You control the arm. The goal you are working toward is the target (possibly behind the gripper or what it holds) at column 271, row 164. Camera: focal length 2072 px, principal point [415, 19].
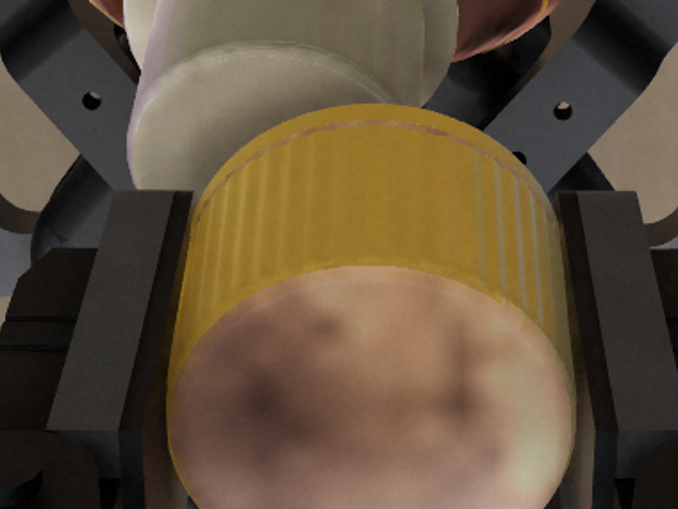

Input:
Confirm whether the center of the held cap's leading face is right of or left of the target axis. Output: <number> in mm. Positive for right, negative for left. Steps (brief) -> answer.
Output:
Leading end at [374, 265], target at [271, 164]
Gap along the axis ≈ 8.0 mm
Pushed straight on, it lands at [379, 203]
Its miss has a component of 111.0 px right
Scale that way ≈ 11.44 px/mm
Offset = 111.0 / 11.44 = 9.7 mm
Answer: 9.7

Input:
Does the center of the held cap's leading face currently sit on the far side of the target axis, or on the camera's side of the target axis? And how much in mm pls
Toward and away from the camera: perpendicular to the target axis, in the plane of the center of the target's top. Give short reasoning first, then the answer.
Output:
Leading end at [374, 265], target at [271, 164]
Gap along the axis ≈ 8.0 mm
Pushed straight on, it lands at [379, 203]
Its miss has a component of 27.9 px away from the camera
Scale that way ≈ 8.77 px/mm
Offset = 27.9 / 8.77 = 3.2 mm
Answer: 3.2 mm to the far side

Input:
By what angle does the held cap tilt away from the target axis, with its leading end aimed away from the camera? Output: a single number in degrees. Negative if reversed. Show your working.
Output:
If it were straight, the held cap would be seen about 42° from end-on
It's seen about 35° from end-on
Its tail end leans 42 - 35 = 7° towards the camera, so its leading end points away from the camera
Answer: 7
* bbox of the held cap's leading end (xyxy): [186, 101, 564, 414]
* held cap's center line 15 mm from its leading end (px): [372, 375]
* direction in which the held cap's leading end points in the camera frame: [0.00, -0.47, 0.88]
